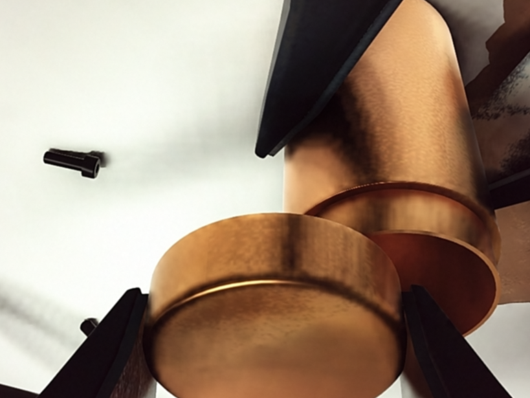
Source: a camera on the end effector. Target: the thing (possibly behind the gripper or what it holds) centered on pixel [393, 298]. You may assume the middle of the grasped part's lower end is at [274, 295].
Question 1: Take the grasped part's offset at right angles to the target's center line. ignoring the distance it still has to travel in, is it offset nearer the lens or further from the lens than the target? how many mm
nearer the lens, 9.5 mm
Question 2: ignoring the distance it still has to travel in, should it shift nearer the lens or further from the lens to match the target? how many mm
further from the lens, 9.5 mm
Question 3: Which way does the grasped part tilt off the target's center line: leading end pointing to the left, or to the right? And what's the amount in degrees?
left, 1.5°
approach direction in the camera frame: [0.05, -0.70, 0.71]
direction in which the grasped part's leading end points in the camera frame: [0.02, -0.70, 0.71]
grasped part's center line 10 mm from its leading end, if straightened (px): [272, 360]
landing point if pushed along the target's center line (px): [275, 260]
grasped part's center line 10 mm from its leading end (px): [274, 360]
